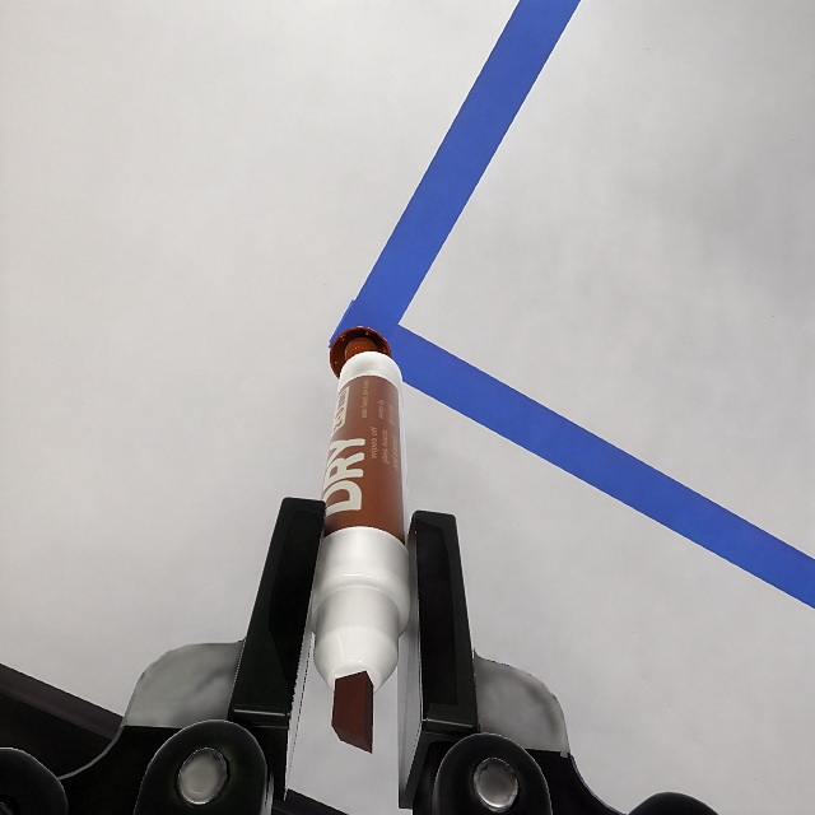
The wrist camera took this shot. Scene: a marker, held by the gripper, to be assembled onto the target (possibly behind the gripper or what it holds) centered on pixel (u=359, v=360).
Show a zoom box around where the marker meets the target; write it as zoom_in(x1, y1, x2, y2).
zoom_in(290, 330, 420, 460)
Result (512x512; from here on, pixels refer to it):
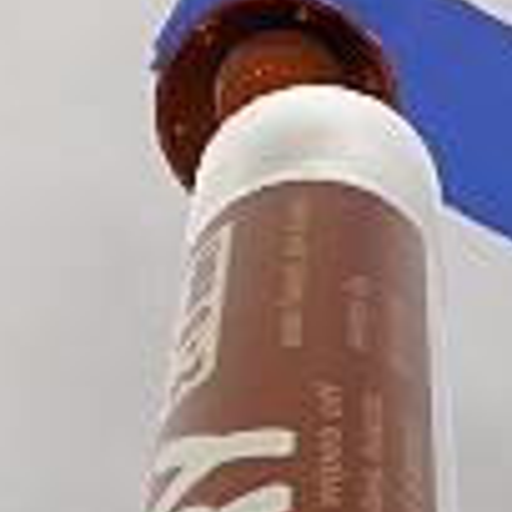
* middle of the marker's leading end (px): (317, 198)
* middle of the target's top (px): (273, 119)
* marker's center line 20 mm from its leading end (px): (311, 318)
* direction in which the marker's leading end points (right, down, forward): [-0.03, -0.43, 0.90]
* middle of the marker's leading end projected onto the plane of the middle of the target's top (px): (320, 176)
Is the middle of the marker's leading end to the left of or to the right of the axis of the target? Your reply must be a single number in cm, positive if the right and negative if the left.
0.4
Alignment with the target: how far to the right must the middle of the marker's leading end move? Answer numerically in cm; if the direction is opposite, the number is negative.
-0.4
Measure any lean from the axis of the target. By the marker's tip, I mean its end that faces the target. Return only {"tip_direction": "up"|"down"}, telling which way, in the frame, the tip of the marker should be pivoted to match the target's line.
{"tip_direction": "down"}
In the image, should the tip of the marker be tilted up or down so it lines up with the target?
down
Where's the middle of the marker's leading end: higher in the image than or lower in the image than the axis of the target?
lower
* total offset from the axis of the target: 0.6 cm
